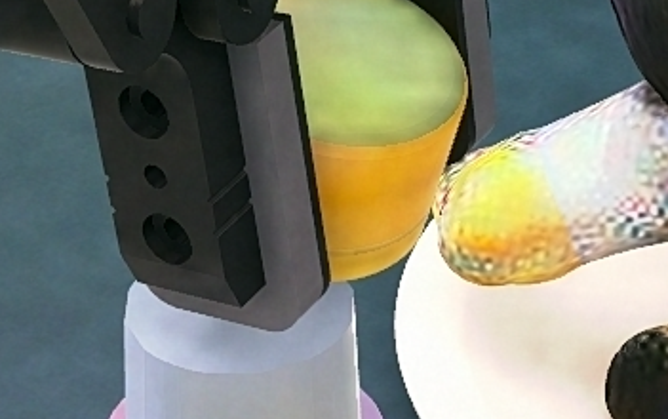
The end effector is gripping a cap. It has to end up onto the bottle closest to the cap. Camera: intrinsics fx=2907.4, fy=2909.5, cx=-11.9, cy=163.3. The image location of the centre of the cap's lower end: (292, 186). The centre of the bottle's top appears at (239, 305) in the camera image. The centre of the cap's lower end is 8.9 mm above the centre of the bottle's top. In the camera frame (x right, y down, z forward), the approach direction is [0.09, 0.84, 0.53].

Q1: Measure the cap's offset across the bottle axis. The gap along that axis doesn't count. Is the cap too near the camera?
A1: No
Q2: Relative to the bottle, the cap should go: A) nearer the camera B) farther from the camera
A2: A
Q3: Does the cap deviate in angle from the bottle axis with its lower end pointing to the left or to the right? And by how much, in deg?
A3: left, 14 degrees
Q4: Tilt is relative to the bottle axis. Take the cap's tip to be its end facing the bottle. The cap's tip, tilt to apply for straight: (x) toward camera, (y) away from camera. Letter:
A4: x
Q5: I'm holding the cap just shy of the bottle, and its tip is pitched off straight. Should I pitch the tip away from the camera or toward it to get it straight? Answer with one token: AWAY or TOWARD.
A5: TOWARD
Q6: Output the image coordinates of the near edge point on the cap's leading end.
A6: (292, 281)
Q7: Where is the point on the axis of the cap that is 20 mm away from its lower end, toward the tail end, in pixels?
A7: (329, 58)
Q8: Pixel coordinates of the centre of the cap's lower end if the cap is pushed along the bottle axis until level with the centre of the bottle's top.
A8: (295, 249)
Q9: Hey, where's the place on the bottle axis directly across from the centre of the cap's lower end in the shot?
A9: (235, 241)
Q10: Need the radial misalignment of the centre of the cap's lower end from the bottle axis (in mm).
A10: 13.0 mm
